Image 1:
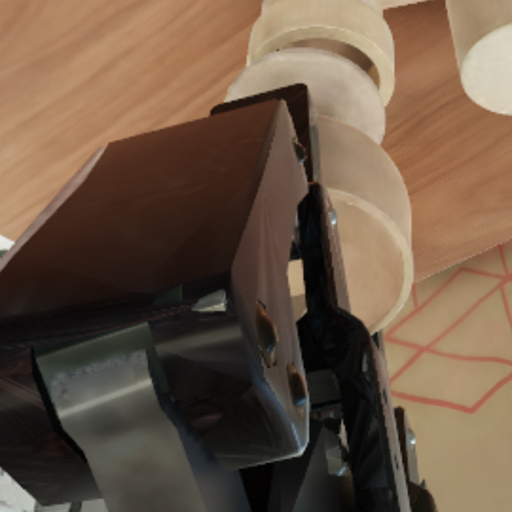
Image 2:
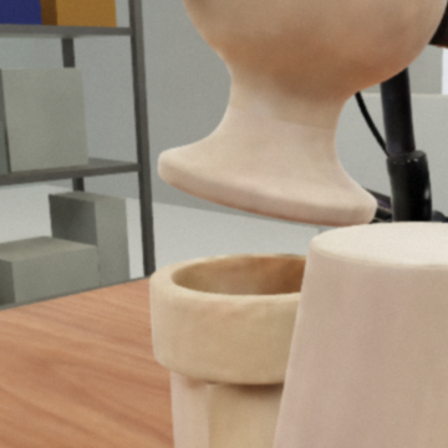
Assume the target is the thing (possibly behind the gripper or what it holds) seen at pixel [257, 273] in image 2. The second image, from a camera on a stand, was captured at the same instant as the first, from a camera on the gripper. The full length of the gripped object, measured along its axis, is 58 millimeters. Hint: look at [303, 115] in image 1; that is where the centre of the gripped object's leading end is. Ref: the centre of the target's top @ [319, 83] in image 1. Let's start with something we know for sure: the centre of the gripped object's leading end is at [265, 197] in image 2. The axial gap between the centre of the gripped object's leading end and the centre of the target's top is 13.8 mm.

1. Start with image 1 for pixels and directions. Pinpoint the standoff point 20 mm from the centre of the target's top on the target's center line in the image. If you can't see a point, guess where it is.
[317, 139]
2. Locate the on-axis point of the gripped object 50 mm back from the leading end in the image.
[299, 250]
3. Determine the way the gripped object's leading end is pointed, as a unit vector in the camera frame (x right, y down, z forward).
[0.00, -0.54, 0.84]
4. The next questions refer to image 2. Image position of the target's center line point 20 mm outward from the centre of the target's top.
[255, 166]
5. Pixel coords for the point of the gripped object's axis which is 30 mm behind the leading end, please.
[300, 34]
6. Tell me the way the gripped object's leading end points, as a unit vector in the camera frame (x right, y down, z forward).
[-0.22, 0.93, 0.30]
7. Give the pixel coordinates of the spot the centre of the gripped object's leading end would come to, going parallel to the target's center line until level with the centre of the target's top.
[266, 269]
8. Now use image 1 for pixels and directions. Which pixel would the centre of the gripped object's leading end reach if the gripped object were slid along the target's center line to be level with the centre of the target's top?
[306, 78]
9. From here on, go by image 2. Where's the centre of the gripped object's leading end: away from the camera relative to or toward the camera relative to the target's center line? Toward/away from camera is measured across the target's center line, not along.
away
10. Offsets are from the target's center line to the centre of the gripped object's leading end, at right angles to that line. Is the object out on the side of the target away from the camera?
Yes
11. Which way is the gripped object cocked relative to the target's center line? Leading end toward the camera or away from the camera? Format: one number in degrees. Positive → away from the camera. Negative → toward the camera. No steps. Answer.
1.0
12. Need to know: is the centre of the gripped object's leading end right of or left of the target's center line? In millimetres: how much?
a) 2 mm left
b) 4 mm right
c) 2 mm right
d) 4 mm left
c
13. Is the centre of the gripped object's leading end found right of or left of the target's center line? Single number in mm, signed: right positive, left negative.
2
